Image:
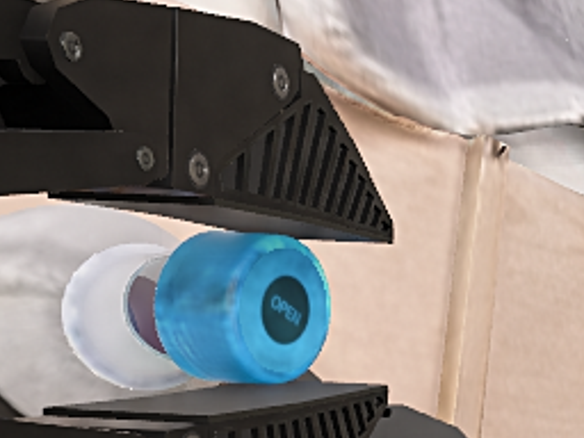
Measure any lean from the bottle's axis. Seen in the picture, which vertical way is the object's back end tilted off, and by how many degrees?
Down, 15°
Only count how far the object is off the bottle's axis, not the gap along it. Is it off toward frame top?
No
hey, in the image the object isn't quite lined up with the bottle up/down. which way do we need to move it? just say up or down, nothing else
up
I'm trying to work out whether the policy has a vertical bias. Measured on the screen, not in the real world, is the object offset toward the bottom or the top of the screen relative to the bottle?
Bottom
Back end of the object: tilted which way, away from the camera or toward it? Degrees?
Away from the camera, 18°
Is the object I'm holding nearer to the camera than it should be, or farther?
It's nearer than it should be.
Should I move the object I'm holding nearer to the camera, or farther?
I should move it farther.
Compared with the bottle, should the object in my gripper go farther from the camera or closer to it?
It should go farther from the camera.
